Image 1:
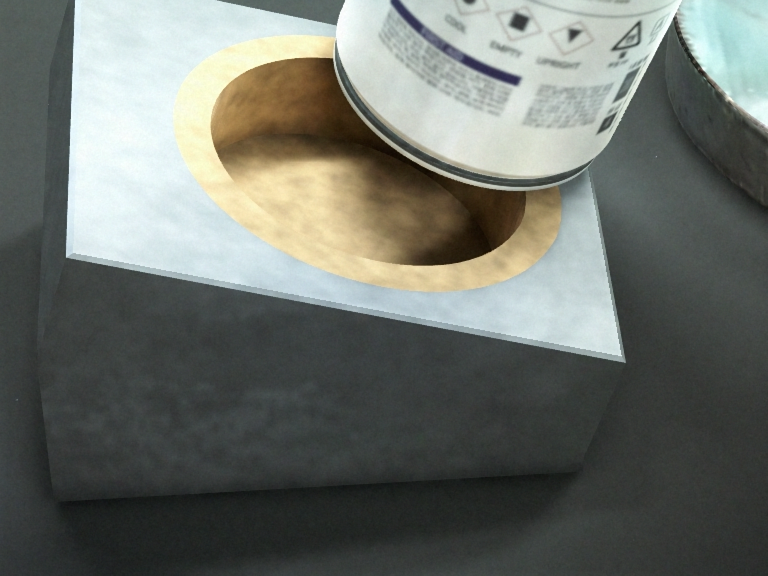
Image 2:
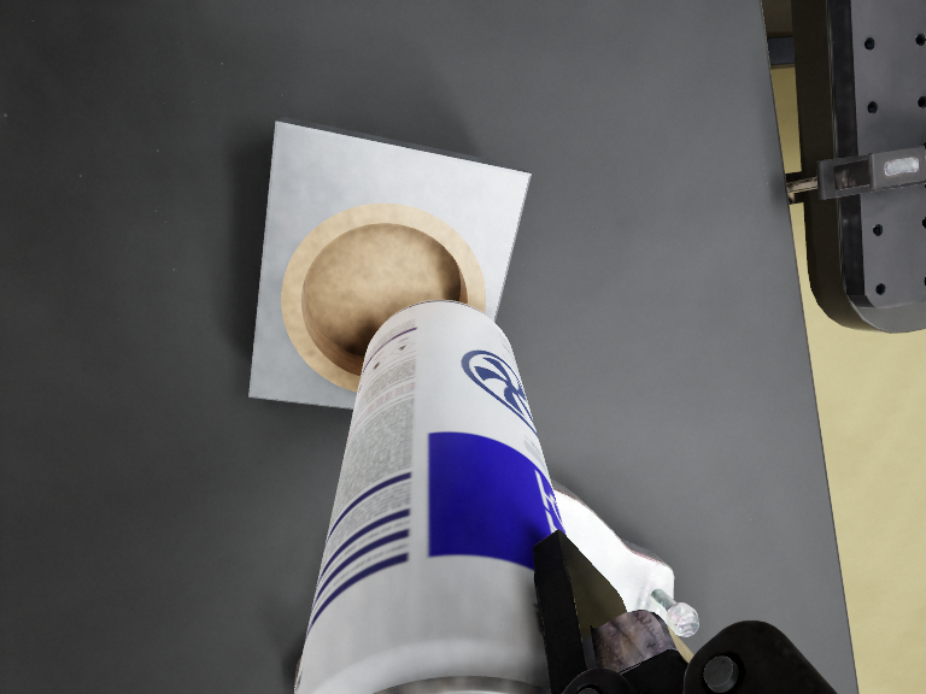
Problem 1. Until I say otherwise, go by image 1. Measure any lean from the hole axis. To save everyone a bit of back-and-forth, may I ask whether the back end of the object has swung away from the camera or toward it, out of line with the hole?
Toward

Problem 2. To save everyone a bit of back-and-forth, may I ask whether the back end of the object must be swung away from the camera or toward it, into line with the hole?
Away

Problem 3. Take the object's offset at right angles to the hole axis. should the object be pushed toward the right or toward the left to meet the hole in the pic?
toward the left

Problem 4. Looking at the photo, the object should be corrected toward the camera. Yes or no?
Yes

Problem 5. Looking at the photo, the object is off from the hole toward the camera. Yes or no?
No

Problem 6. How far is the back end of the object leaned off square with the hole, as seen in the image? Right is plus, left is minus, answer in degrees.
3°

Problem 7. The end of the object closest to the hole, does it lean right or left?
It leans left.
